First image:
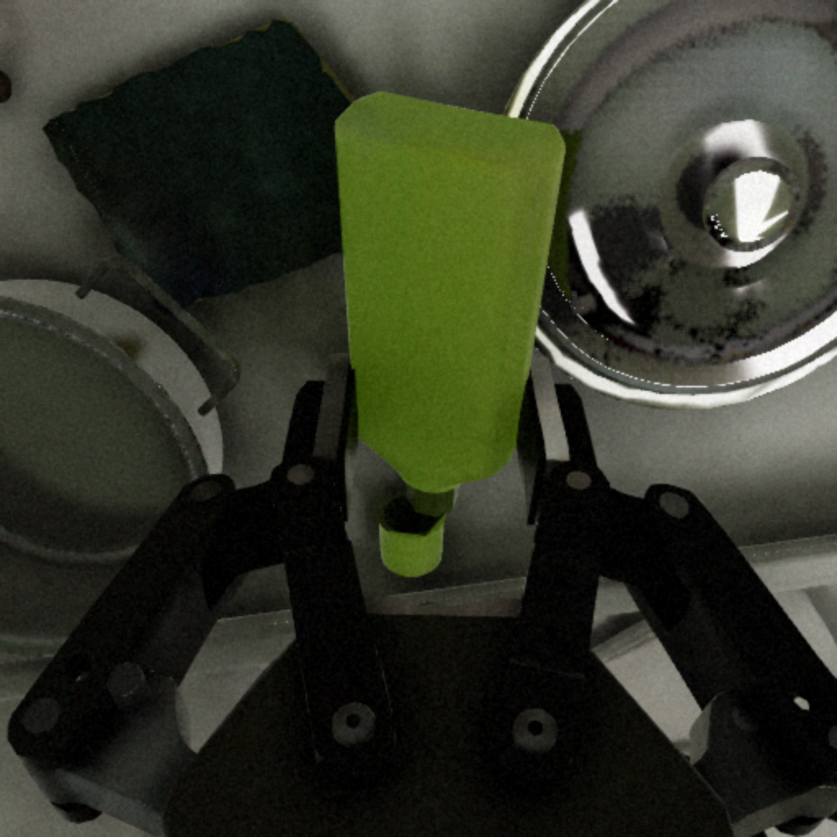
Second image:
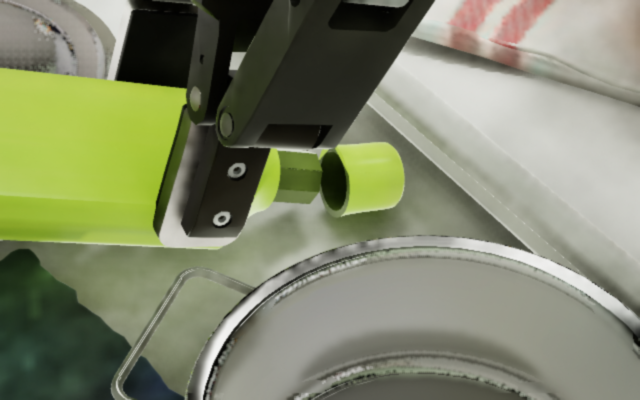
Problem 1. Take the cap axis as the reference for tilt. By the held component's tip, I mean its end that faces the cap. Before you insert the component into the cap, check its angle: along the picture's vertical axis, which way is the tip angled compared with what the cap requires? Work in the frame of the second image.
Down
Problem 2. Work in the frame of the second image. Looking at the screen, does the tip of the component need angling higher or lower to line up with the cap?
Higher
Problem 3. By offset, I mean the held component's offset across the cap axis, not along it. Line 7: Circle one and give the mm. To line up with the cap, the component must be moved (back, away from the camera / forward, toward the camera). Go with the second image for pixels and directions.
Forward, toward the camera, 6.3 mm
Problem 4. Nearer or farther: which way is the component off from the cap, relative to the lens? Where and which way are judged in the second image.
Farther
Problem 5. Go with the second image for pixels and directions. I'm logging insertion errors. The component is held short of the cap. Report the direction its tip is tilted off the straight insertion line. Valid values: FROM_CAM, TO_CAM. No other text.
FROM_CAM
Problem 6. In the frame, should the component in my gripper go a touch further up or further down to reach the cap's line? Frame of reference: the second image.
down
